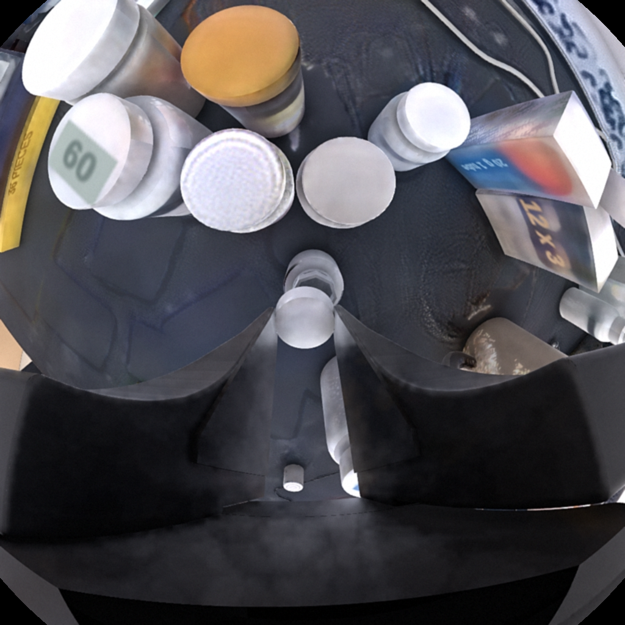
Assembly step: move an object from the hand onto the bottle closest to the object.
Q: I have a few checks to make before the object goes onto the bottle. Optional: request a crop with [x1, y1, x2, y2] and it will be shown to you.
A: [250, 260, 350, 360]
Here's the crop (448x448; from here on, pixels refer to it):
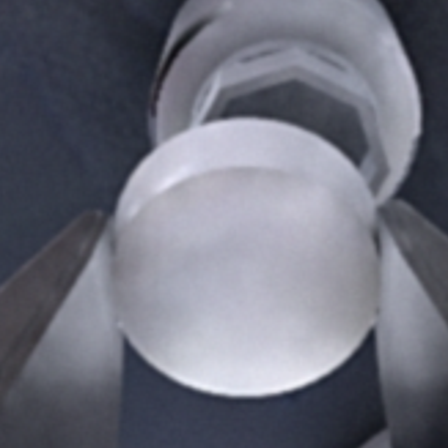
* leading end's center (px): (246, 231)
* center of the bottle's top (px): (288, 164)
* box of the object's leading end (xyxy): [116, 112, 376, 337]
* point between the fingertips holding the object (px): (233, 235)
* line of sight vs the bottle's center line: 20 deg
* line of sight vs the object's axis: 31 deg
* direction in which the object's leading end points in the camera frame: [-0.03, -0.51, 0.86]
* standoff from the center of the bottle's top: 0.0069 m
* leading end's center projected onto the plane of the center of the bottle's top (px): (246, 206)
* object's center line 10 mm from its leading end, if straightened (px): (246, 271)
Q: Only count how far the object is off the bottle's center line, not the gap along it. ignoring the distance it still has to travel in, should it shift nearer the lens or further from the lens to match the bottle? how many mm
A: nearer the lens, 4.7 mm
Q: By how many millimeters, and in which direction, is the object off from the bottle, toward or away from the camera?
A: 4.7 mm away from the camera
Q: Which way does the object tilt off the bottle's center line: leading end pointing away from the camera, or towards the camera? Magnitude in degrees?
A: towards, 8 deg
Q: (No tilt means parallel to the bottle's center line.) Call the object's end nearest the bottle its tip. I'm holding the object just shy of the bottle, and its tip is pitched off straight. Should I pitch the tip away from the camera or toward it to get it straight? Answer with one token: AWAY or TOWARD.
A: AWAY
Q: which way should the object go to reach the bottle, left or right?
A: right
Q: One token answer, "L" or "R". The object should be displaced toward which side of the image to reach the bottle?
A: R
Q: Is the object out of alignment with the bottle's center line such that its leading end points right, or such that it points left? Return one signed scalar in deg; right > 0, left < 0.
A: 0
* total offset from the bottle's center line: 0.0066 m
